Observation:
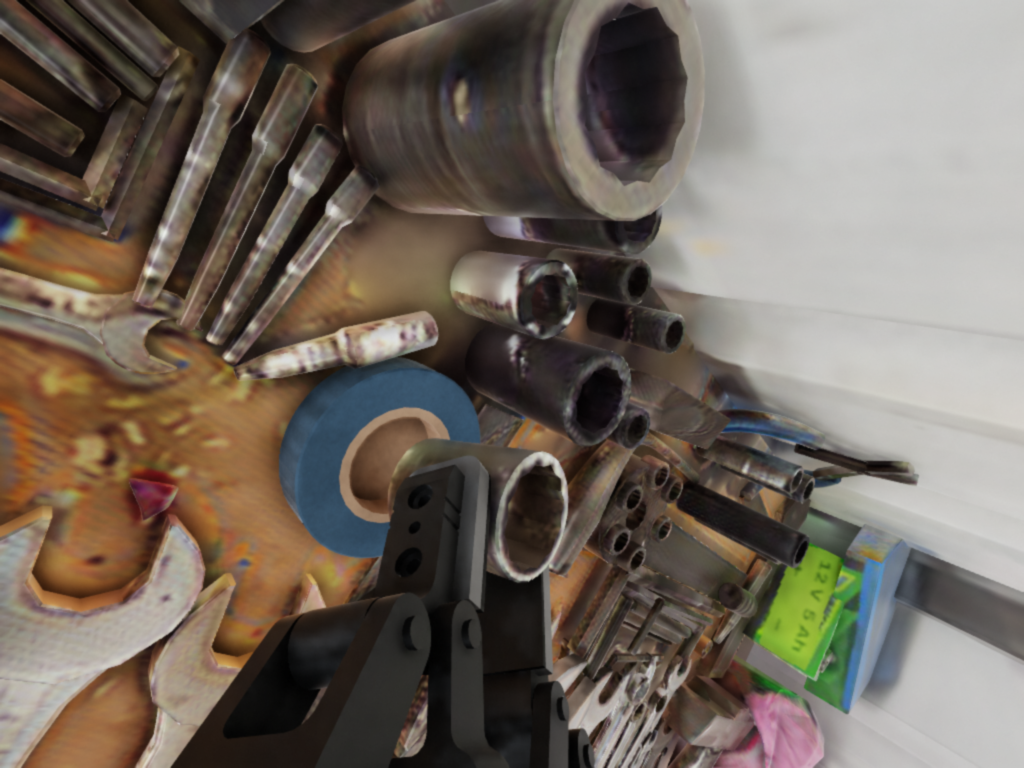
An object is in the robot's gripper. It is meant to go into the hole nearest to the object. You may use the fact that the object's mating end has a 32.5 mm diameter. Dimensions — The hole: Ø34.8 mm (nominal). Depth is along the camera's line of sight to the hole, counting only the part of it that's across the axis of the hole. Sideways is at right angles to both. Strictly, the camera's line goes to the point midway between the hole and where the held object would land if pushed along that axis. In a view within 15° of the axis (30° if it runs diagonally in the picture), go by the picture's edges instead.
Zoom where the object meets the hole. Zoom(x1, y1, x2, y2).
zoom(280, 340, 560, 620)
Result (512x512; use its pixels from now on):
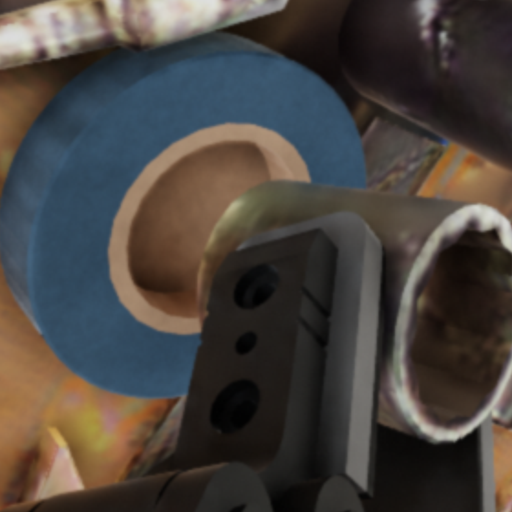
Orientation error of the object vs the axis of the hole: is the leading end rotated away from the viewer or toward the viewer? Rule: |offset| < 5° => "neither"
neither
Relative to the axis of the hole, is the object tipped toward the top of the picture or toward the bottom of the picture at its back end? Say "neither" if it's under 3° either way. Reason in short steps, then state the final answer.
Leading end at (270, 274)
30 mm back along its center line: (412, 309)
If it were straight, that would be at (376, 360)
The difference has a component of 63.1 px toward the top of the picture
At about 6.89 px/mm, that's 63.1 / 6.89 = 9.2 mm
Its back end leans asin(9.2 / 30) = 18° that way, so its leading end points toward the bottom of the picture
So: up
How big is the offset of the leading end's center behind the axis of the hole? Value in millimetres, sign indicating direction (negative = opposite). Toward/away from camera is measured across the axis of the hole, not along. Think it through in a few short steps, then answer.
Leading end at (270, 274), hole at (218, 230)
Gap along the axis ≈ 19.5 mm
Pushed straight in, it lands at (215, 229)
Its miss has a component of 2.4 px toward the viewer
Scale that way ≈ 4.3 px/mm
Offset = 2.4 / 4.3 = 0.6 mm
So: -0.6
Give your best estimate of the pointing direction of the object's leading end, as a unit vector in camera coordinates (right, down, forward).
[-0.81, -0.06, 0.59]
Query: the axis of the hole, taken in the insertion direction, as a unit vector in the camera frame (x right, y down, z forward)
[-0.63, -0.28, 0.72]
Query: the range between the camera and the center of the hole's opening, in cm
18.3 cm
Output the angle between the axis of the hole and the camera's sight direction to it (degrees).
38
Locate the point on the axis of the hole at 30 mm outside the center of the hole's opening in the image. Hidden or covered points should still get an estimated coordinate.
(307, 302)
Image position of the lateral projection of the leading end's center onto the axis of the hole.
(273, 275)
